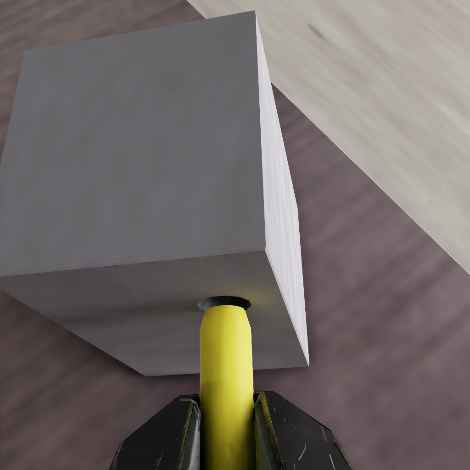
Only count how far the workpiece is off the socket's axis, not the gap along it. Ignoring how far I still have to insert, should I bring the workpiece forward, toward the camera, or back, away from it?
I should bring it back.

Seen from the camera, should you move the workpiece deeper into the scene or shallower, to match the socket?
Deeper

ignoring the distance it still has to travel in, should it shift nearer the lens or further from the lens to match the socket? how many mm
further from the lens, 1.7 mm
